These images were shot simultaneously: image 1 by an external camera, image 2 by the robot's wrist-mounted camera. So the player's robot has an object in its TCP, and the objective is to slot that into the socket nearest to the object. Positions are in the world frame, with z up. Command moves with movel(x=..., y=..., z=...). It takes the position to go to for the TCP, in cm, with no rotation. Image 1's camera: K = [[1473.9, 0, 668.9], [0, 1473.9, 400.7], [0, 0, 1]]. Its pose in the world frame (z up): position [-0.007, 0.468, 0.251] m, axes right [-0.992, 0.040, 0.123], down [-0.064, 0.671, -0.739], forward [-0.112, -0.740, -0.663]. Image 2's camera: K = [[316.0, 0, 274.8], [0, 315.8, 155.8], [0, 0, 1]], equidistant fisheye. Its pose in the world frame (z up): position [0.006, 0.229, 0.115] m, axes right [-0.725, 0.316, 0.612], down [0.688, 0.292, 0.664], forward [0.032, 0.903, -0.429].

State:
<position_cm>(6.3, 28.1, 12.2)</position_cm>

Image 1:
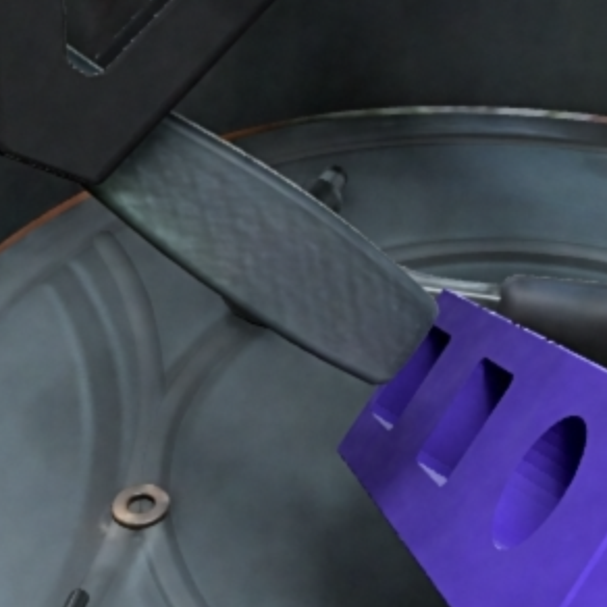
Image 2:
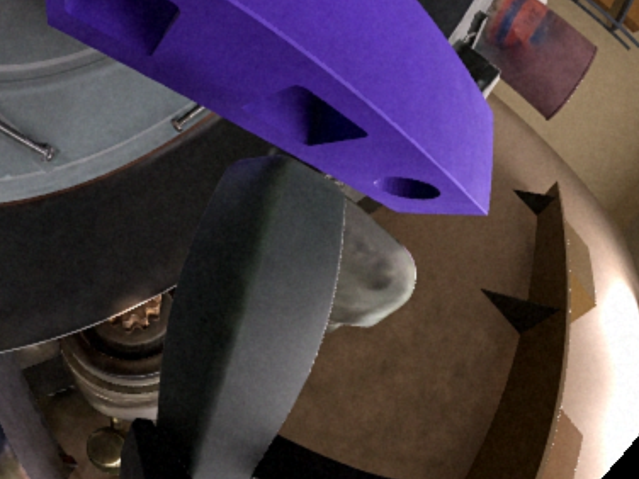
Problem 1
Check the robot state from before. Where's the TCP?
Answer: (6.3, 28.1, 12.2)
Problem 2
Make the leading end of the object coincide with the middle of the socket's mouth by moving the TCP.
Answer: movel(x=5.4, y=28.9, z=11.3)
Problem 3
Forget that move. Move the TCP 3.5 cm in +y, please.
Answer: movel(x=6.3, y=31.6, z=12.2)
